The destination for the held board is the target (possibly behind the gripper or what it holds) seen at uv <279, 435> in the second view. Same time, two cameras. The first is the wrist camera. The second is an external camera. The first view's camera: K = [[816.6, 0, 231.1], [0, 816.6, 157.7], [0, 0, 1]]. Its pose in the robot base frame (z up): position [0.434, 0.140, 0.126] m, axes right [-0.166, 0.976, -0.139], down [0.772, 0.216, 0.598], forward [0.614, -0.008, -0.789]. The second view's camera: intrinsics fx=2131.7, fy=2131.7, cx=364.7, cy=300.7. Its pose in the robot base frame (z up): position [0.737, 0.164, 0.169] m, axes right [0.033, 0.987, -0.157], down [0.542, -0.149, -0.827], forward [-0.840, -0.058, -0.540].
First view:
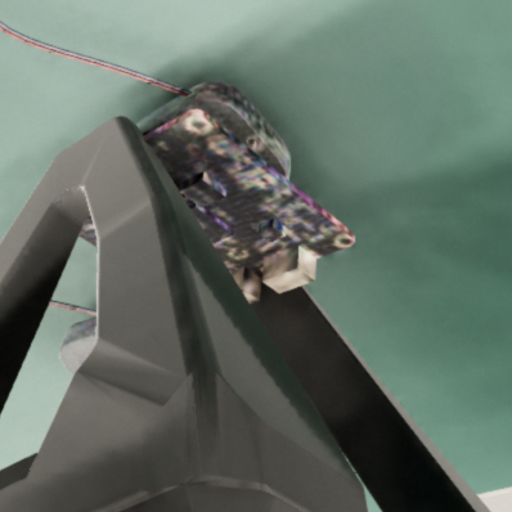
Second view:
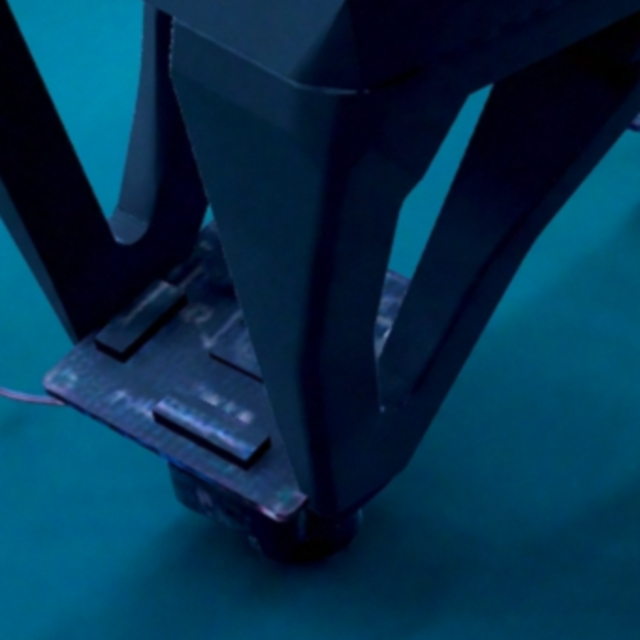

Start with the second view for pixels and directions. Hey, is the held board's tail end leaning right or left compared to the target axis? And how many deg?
2° right
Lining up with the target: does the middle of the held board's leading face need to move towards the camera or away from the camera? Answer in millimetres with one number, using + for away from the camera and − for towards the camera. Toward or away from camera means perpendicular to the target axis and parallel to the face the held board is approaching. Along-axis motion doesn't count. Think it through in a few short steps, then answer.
The second view: leading end at (261,357), target at (279,435)
The first view: leading end at (194,214), target at (207,168)
Let g be the gap along the axis, d the offset away from the second view's camera, and s the offset to the right in the second view
s ≈ -0.2 mm
In the second view it looks 9.6 mm out along the axis: 0.81 g + 0.58 d = 9.6
In the first view it looks 7.9 mm out along the axis: 0.63 g - 0.76 d - 0.14 s = 7.9
Solving: g = 12.1 mm, d = -0.3 mm
Answer: 0.3
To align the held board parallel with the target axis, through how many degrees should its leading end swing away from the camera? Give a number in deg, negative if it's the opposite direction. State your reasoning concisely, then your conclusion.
If it were straight, the held board would be seen about 56° from end-on
It's seen about 44° from end-on
Its tail end leans 56 - 44 = 12° towards the camera, so its leading end points away from the camera
Answer: -12
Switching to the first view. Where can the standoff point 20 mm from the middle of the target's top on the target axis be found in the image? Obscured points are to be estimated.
(187,246)
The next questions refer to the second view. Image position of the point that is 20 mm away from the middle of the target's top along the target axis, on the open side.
(249,301)
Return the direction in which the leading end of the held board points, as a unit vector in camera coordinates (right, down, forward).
[0.08, 0.70, 0.71]
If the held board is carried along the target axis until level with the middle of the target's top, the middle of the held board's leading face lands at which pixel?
(278,437)
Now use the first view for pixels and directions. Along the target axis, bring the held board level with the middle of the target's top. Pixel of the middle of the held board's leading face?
(206,169)
